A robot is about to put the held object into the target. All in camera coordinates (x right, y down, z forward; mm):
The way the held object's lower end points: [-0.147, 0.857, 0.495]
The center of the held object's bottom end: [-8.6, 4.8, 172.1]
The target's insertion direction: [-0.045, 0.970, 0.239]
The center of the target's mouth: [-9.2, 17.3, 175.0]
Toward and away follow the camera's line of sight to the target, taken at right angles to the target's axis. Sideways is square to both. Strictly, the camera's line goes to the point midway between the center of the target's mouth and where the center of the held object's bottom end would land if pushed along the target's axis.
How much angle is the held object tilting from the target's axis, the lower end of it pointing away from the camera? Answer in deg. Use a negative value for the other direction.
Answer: 16
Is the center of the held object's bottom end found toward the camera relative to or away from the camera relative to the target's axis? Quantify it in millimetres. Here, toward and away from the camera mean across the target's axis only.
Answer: 0.2 mm away
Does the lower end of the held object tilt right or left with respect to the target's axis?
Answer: Left
